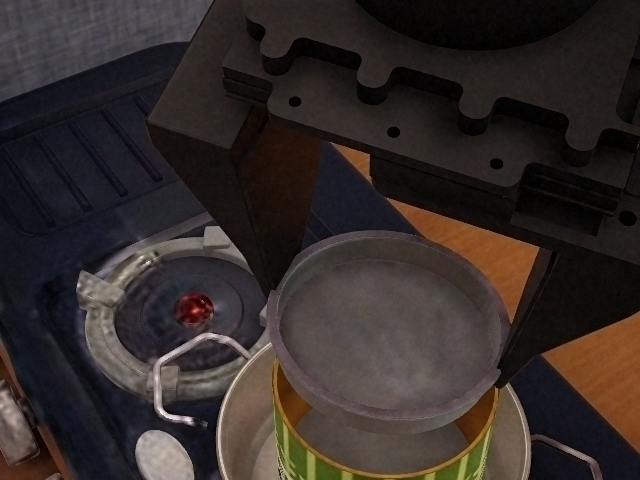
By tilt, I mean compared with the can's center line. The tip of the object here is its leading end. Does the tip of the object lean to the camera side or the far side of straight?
It leans to the camera side, by 2°.

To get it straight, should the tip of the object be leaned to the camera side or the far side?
Lean it 2° to the far side.

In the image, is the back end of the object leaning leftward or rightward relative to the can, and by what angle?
Rightward, 4°

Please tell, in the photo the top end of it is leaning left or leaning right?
right

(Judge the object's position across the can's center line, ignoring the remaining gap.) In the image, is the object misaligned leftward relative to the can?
Yes
